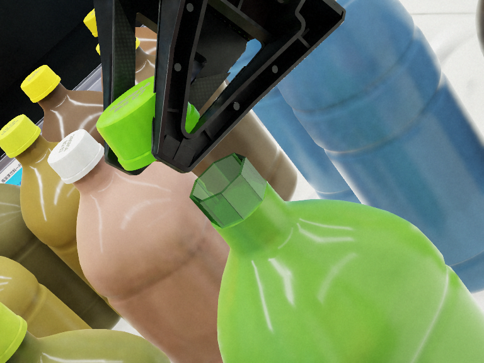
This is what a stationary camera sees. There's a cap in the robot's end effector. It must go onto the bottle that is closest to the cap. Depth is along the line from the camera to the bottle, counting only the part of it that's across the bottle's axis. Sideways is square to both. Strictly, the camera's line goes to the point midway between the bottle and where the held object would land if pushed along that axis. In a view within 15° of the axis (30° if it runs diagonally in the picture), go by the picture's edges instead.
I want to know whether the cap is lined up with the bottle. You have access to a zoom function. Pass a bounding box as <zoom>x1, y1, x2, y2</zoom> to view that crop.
<zoom>70, 70, 270, 270</zoom>
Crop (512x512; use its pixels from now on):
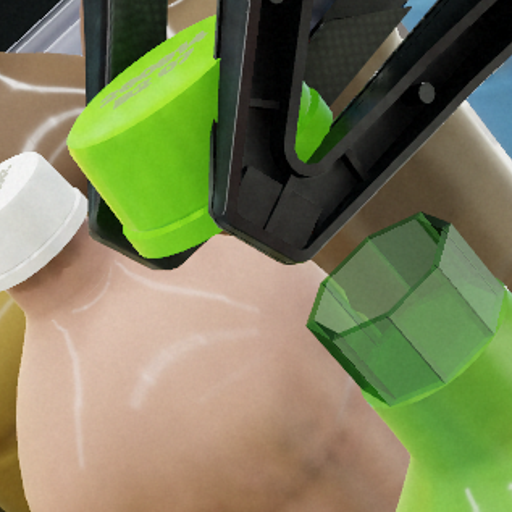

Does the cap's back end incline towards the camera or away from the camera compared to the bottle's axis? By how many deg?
Away, 4°

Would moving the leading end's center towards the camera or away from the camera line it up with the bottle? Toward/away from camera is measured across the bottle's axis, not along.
Away

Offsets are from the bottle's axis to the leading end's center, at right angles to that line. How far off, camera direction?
4 mm too close to the camera.

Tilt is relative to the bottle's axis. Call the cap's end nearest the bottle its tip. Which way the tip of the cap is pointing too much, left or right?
It points too much to the left.

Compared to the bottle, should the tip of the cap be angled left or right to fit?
Right.

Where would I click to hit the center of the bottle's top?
(377, 274)

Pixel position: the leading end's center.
(234, 180)

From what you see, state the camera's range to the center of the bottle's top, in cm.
28.5 cm

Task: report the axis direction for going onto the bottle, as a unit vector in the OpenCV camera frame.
[0.57, 0.69, 0.45]

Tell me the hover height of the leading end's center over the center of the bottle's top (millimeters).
27 mm

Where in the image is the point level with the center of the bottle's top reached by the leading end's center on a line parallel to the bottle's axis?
(349, 313)

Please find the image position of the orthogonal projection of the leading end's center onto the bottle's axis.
(264, 141)
